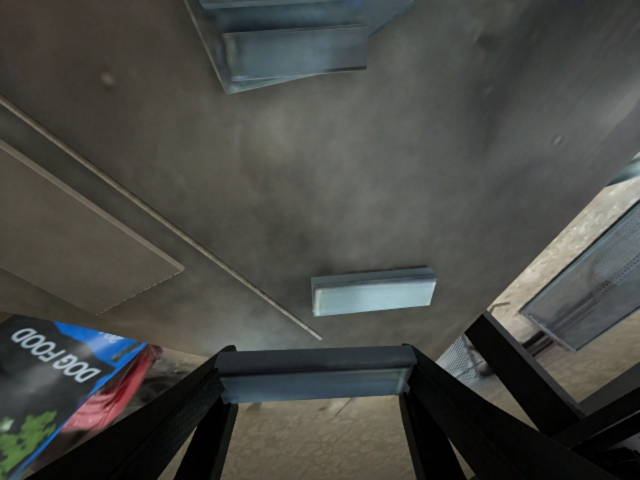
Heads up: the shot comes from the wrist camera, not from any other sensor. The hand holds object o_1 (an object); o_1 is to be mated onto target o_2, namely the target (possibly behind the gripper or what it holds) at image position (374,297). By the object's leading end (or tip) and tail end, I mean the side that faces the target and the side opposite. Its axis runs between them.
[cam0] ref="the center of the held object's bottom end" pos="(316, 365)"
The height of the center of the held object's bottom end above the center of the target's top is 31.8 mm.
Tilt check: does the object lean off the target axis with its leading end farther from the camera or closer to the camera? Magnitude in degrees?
Farther, 2°

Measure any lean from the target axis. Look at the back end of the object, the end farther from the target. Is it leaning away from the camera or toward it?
Toward it

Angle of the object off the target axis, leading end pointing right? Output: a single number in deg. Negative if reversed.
4

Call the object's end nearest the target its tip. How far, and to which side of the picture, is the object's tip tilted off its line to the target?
4° to the right

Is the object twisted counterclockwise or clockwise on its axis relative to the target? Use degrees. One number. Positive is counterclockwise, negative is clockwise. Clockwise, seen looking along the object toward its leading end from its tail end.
-1

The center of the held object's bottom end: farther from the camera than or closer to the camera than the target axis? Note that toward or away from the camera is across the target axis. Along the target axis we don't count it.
Closer

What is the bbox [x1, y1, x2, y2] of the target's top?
[312, 275, 438, 318]

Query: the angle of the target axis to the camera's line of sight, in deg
47°

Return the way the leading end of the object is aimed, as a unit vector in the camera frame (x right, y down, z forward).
[-0.05, -0.48, 0.87]

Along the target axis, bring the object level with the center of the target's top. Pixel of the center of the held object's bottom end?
(308, 301)

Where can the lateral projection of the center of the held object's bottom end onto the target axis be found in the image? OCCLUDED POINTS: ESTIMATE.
(402, 357)
